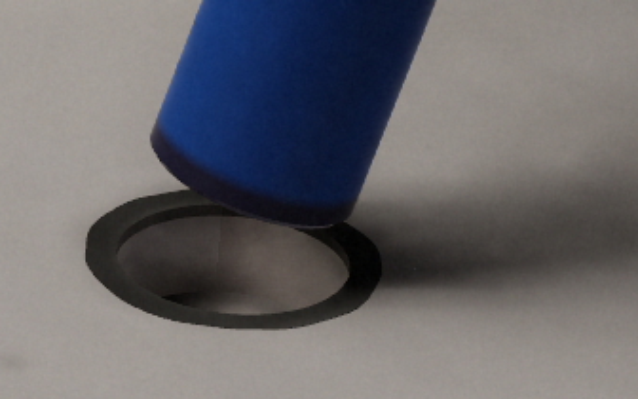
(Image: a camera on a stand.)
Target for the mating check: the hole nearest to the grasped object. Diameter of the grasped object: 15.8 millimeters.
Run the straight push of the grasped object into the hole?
No. Swing the grasped object's rear end 15 degrees left and 5 degrees closer to the camera, pivoting on its lower end. Shift the grasped object 0.7 mm left and 2.2 mm closer to the camera. Then push it straight in.

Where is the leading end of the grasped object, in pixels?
(249, 178)

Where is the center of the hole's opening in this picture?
(233, 259)

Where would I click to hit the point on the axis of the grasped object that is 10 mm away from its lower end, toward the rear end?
(296, 57)

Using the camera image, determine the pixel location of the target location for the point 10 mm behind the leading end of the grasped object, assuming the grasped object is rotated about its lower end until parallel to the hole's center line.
(260, 54)

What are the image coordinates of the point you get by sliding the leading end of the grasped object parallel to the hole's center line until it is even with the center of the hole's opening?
(243, 246)

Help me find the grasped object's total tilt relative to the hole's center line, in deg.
16
